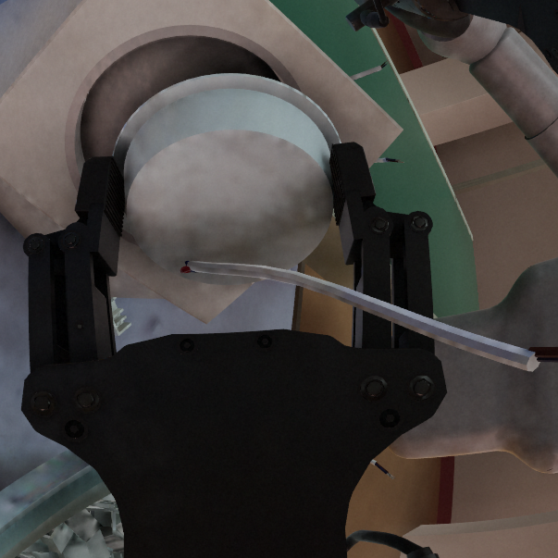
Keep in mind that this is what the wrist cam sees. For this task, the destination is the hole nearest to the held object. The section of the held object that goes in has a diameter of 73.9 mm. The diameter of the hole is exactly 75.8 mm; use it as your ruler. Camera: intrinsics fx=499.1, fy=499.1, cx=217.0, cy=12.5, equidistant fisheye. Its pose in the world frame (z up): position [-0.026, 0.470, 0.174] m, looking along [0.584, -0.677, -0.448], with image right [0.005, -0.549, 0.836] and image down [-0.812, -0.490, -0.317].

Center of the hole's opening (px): x=189, y=150
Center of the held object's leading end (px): x=228, y=177
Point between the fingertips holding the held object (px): x=223, y=162
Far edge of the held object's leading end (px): x=248, y=256
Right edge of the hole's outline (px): x=301, y=122
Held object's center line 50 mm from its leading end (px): x=234, y=296
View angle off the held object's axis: 36.0°
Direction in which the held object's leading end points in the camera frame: [-0.01, -0.29, 0.96]
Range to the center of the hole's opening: 16.5 cm
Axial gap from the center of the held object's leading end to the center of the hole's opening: 9 mm
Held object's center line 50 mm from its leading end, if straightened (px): x=256, y=263
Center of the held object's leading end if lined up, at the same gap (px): x=191, y=159
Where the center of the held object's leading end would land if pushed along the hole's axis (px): x=225, y=166

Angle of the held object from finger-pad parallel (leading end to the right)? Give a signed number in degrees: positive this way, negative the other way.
-1.3

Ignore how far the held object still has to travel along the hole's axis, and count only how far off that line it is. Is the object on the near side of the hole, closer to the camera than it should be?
No

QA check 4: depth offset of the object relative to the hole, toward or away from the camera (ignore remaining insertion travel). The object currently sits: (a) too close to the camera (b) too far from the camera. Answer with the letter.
b

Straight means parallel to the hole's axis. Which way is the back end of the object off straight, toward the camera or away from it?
Away from the camera, by 10.6°.

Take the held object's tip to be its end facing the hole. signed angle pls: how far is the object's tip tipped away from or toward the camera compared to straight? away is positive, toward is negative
-10.6°

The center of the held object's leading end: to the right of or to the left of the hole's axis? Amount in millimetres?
Right, 10 mm

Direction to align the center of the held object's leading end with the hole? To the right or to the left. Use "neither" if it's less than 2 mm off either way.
Left

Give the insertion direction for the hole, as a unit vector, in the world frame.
[0.65, -0.57, -0.50]

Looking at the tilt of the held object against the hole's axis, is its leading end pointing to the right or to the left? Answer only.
Right

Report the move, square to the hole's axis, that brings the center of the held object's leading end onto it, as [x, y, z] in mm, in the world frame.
[4.0, 10.7, -6.8]
